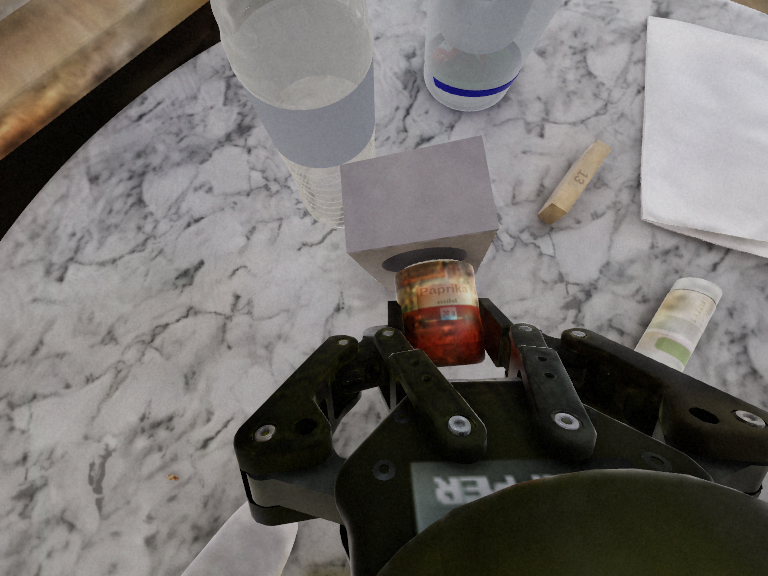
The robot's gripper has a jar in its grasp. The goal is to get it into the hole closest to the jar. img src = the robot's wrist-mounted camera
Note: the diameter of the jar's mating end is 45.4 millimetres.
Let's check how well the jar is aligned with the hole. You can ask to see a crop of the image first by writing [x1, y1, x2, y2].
[290, 160, 510, 380]
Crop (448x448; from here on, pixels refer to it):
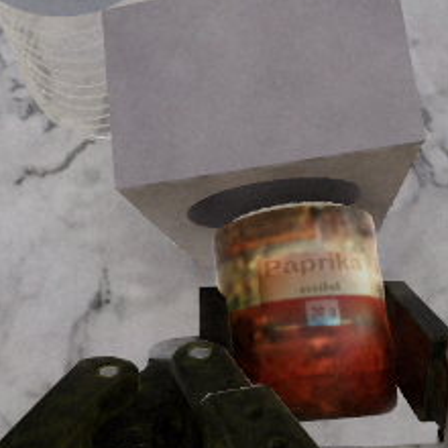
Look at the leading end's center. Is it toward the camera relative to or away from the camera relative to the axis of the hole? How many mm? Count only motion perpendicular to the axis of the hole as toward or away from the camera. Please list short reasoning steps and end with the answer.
Leading end at (289, 222), hole at (273, 206)
Gap along the axis ≈ 1.9 mm
Pushed straight in, it lands at (289, 216)
Its miss has a component of 11.5 px away from the camera
Scale that way ≈ 0.92 px/mm
Offset = 11.5 / 0.92 = 12.5 mm
=> 12.5 mm away
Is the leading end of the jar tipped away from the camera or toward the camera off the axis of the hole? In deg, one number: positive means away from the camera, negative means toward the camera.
+4
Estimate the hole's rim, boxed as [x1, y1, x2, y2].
[187, 177, 361, 229]
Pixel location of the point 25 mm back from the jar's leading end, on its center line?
(301, 308)
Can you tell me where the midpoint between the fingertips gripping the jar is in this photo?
(297, 314)
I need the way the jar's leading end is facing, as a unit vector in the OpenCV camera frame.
[-0.08, -0.96, 0.26]
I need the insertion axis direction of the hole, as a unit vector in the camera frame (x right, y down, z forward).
[-0.10, -0.98, 0.19]
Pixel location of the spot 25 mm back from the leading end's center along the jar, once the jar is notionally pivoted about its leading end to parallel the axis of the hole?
(301, 309)
